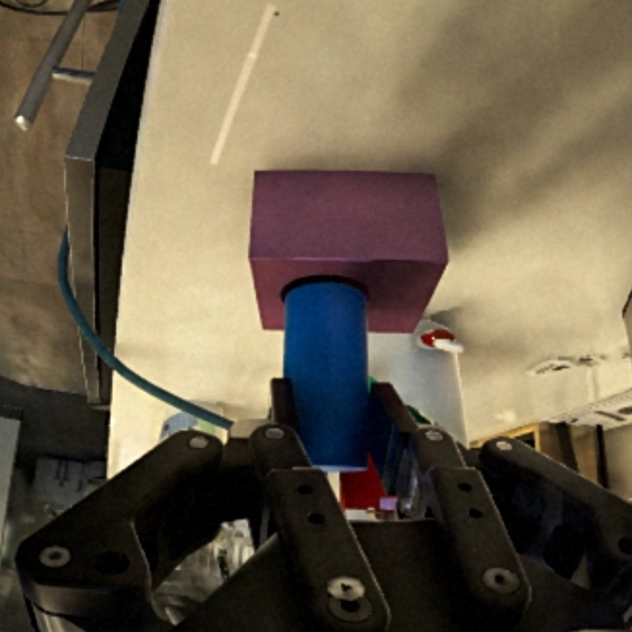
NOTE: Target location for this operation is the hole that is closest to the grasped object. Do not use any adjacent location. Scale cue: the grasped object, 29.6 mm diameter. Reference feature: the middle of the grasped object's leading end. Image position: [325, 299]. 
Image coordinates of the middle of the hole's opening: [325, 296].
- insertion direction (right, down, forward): [0.07, -0.93, 0.37]
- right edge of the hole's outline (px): [370, 296]
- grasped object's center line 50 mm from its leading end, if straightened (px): [324, 436]

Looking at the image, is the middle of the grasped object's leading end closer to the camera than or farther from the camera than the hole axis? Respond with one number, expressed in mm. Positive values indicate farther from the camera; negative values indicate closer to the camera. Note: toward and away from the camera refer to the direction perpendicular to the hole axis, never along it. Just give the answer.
-2.2

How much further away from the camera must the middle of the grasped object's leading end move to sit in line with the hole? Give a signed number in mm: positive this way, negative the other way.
2.2
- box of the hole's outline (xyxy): [279, 274, 370, 315]

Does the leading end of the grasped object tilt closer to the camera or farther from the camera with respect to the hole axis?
closer
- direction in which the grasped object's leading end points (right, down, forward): [0.06, -0.94, 0.32]
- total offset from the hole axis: 2.2 mm
